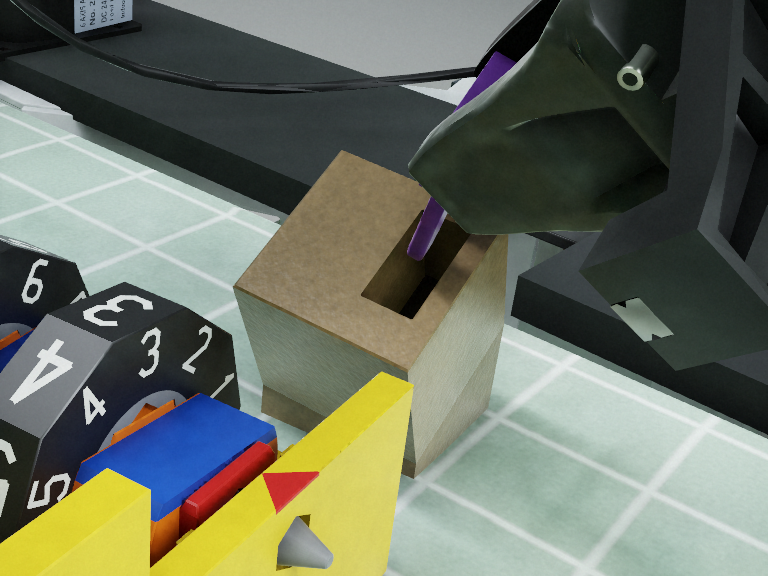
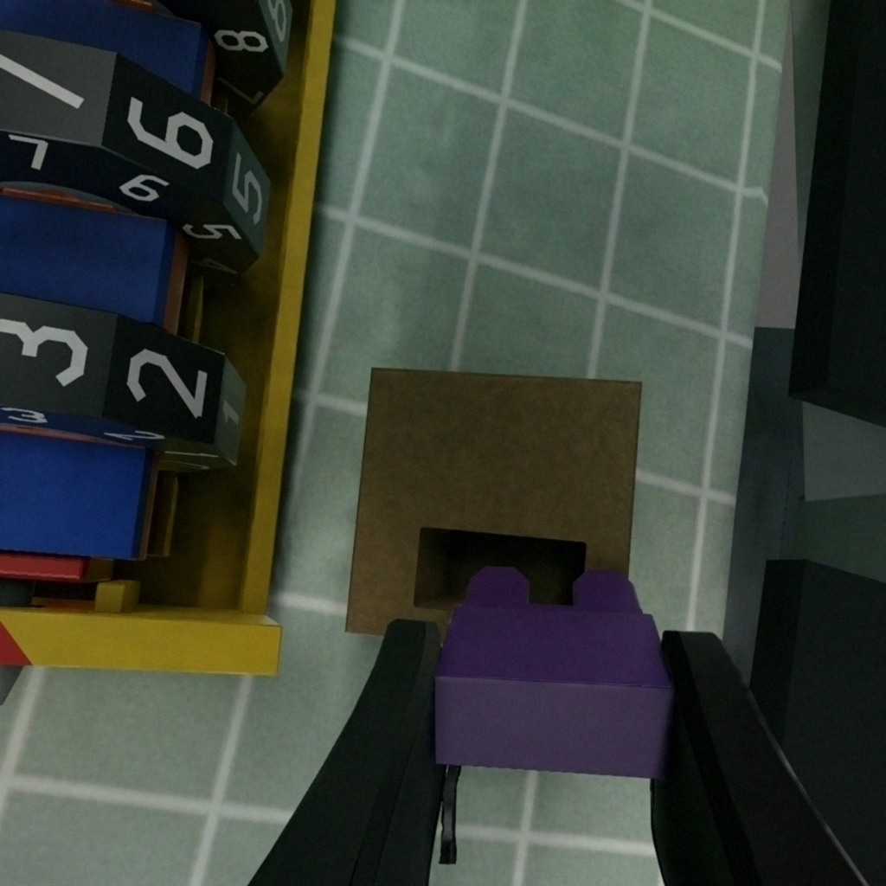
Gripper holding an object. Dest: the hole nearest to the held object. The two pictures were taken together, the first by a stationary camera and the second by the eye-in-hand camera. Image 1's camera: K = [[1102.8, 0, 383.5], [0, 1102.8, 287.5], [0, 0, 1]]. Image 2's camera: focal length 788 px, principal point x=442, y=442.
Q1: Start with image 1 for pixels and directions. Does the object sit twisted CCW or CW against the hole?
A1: It sits twisted 3.1° CCW.
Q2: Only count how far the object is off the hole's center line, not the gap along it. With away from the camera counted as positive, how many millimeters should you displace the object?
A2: -8.2 mm
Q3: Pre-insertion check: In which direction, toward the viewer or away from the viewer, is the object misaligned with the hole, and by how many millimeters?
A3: Away from the viewer, 8.2 mm
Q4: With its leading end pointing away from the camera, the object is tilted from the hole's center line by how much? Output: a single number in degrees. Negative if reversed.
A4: 4.2
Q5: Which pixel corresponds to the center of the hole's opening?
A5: x=417, y=262
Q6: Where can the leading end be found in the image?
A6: x=433, y=225
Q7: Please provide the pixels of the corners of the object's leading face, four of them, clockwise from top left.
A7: x=448, y=188, x=462, y=197, x=418, y=264, x=404, y=256
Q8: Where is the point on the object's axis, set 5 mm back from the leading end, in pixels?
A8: x=439, y=214
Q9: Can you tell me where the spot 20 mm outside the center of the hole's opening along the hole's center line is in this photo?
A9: x=413, y=210
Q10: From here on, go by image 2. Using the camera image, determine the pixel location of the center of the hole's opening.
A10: x=498, y=575
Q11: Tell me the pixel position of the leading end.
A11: x=550, y=578
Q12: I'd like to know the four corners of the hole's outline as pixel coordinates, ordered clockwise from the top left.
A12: x=420, y=526, x=586, y=542, x=580, y=626, x=412, y=606
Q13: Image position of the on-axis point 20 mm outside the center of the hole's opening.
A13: x=480, y=583
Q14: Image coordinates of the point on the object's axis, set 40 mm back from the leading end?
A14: x=551, y=695
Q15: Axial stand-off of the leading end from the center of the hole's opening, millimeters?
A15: 3.3 mm
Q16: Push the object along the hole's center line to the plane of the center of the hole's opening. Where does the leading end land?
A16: x=552, y=577
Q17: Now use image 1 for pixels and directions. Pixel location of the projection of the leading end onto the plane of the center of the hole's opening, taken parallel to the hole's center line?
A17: x=434, y=234
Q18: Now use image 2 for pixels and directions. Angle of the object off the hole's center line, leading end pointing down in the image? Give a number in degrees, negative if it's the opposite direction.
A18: -16.3
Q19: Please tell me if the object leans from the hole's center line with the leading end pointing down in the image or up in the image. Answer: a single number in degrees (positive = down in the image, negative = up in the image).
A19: -16.3
